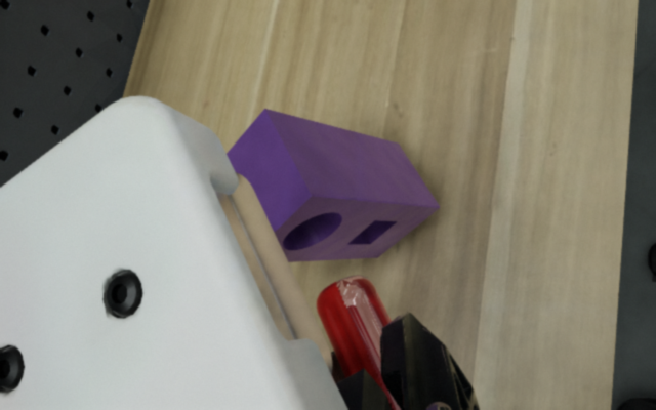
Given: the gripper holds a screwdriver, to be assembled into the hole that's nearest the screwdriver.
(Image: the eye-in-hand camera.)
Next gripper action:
Tilt the screwdriver's back end 3 degrees to the right, pivoting on its leading end. Then guide it straight in.
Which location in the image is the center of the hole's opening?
[312, 232]
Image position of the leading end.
[339, 285]
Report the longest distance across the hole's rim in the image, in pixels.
66
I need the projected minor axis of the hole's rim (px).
25
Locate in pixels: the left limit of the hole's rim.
[283, 247]
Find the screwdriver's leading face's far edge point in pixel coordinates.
[343, 291]
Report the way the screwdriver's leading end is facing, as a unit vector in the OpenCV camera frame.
[-0.39, -0.81, 0.43]
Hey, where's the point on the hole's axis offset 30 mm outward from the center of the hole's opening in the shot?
[349, 302]
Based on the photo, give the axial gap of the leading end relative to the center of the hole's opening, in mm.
23
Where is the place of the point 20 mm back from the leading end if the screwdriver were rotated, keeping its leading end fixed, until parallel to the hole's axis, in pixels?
[366, 336]
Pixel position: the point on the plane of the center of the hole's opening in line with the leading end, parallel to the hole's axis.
[312, 232]
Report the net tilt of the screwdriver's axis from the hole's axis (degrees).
3
